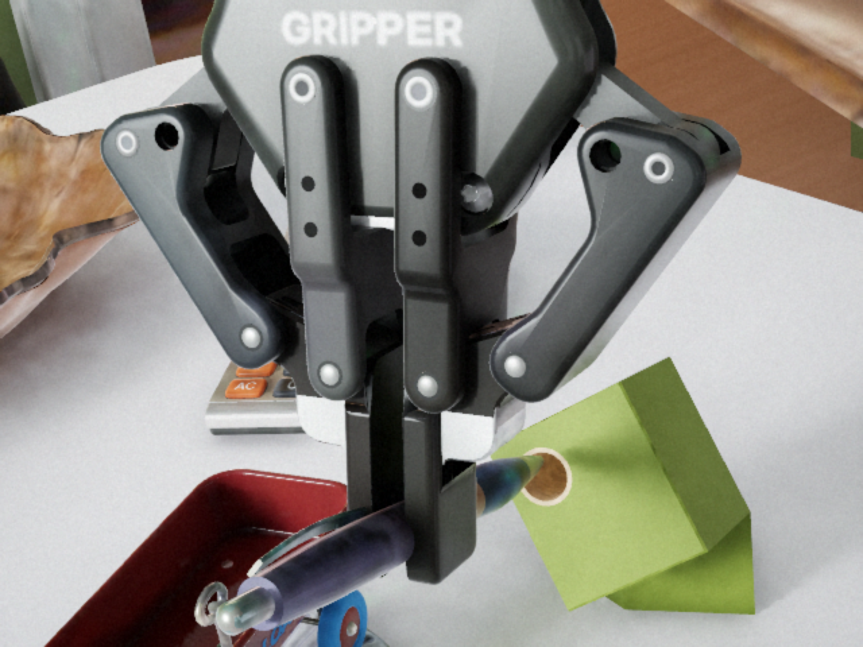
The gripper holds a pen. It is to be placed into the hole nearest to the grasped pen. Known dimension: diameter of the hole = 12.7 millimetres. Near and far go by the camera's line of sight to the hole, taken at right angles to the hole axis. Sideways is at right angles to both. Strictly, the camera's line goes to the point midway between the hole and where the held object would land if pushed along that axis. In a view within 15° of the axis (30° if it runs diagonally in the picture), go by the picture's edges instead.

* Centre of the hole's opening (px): (544, 476)
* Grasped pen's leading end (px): (539, 460)
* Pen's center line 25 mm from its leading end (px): (499, 481)
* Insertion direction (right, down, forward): [0.44, -0.13, 0.89]
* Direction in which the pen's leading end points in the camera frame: [0.44, -0.12, 0.89]
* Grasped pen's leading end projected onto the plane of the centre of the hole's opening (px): (550, 454)
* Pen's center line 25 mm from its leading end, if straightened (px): (499, 483)
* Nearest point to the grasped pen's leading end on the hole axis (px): (532, 483)
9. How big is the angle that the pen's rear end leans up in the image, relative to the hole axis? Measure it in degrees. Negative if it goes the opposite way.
0.9
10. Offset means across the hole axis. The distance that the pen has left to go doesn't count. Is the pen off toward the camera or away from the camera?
toward the camera
